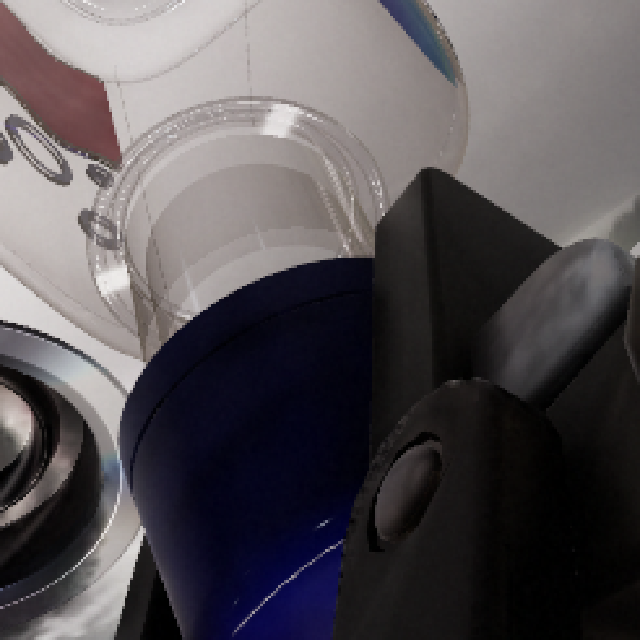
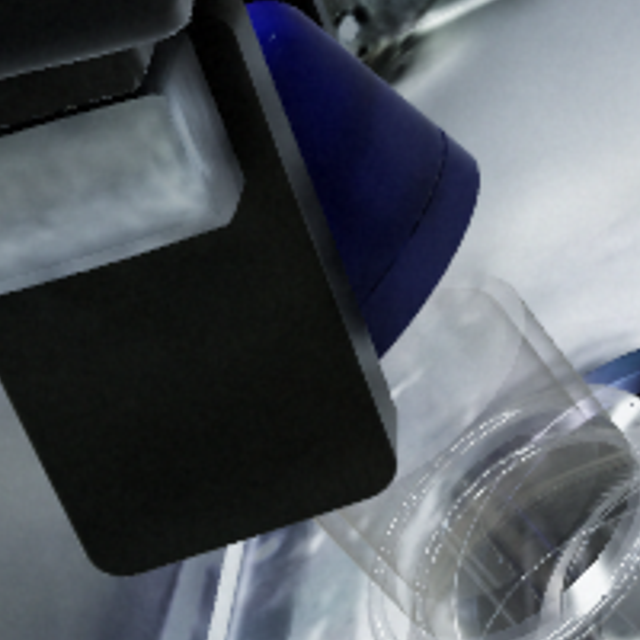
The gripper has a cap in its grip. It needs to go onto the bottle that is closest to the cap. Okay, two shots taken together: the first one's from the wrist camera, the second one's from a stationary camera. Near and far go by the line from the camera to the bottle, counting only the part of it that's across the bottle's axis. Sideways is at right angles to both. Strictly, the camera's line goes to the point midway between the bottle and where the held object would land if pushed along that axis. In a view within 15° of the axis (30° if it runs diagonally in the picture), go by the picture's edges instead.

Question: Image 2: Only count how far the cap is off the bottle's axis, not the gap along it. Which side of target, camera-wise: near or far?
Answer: Near.

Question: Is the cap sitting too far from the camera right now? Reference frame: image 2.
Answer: No

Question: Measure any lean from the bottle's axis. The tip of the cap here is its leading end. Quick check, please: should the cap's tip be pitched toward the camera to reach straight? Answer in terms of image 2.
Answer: No

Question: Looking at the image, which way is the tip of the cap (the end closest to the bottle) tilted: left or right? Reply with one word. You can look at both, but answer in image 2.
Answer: right

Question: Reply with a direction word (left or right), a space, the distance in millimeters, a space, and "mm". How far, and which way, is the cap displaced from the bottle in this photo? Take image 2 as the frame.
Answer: right 1.0 mm

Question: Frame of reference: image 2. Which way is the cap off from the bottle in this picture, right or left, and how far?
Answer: Right, 1.0 mm

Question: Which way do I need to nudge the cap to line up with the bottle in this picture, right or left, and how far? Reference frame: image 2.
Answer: Left, 1.0 mm
